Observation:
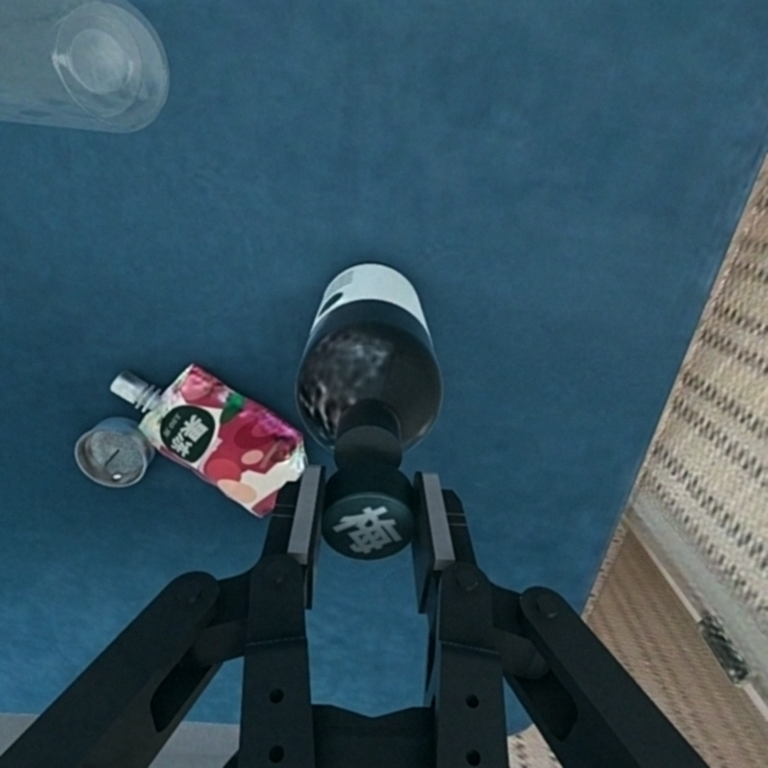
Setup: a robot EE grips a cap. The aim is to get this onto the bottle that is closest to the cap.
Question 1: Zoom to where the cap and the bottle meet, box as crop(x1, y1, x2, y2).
crop(300, 370, 480, 550)
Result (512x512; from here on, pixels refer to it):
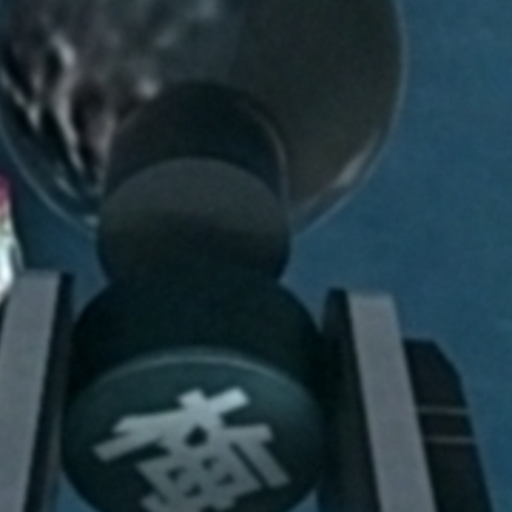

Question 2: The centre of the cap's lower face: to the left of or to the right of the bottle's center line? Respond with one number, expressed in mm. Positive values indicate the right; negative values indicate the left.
0.4

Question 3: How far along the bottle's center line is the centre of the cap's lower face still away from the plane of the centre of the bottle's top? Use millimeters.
12.4 mm

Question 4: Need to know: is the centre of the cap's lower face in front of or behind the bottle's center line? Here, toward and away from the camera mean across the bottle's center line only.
behind

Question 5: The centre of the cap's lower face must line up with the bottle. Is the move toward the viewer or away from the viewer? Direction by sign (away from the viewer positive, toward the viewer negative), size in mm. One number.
-7.5

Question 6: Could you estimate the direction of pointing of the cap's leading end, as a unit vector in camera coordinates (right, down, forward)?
[-0.03, -0.52, 0.86]

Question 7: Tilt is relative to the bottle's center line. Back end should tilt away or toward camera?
toward

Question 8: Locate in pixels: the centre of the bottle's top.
[194, 243]

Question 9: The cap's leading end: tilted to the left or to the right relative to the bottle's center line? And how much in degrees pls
1° left

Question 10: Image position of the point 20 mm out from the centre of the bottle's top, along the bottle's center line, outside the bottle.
[191, 344]

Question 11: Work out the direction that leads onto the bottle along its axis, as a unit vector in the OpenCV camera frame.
[-0.02, -0.42, 0.91]

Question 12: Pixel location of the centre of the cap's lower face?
[195, 356]

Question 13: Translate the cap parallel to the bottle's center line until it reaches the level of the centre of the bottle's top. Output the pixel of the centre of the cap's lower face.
[196, 294]
